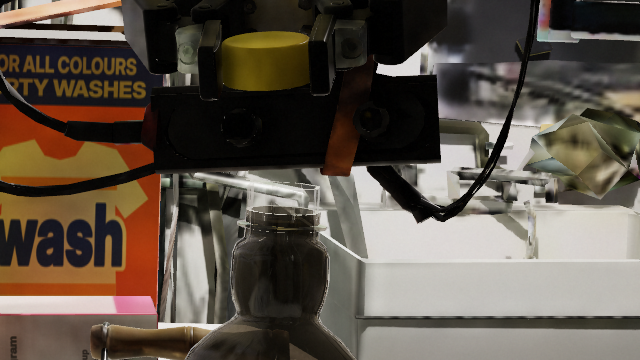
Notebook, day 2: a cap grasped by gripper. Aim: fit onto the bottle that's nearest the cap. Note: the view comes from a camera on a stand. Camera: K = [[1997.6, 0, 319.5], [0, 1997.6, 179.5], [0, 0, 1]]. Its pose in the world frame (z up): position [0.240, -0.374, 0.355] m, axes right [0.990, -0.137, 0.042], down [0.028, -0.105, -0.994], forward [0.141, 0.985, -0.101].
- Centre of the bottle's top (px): (284, 185)
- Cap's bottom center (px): (268, 81)
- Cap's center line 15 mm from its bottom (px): (266, 42)
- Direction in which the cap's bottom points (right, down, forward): [0.05, 0.96, 0.26]
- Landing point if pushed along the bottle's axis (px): (264, 185)

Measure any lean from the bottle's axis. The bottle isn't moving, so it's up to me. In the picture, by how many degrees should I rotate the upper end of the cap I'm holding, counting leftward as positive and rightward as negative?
-5°

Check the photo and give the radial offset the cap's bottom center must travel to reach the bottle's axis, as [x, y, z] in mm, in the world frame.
[8.0, 2.1, 0.0]

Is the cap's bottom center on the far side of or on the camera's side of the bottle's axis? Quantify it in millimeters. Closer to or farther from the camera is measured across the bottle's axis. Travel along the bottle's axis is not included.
Hard to tell from this view: somewhere between 14 mm to the camera's side and 2 mm to the far side. A closer look or another angle would help.

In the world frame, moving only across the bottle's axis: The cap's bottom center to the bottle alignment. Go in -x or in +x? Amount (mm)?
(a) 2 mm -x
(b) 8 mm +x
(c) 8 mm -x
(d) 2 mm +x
b

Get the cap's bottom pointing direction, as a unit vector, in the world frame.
[0.11, 0.15, -0.98]

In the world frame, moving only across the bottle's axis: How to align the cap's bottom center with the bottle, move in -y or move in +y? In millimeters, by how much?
Unclear from this view: somewhere between 0 mm and 10 mm +y. A closer look or another angle would help.

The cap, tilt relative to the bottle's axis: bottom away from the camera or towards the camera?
Away

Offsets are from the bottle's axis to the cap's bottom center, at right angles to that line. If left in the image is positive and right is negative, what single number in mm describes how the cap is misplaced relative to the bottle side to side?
+8 mm

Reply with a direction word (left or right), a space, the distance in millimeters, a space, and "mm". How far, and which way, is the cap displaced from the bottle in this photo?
left 8 mm

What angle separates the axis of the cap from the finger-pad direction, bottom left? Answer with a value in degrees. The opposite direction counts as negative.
1

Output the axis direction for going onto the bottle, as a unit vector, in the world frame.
[0.00, 0.00, -1.00]
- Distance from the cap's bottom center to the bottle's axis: 8 mm
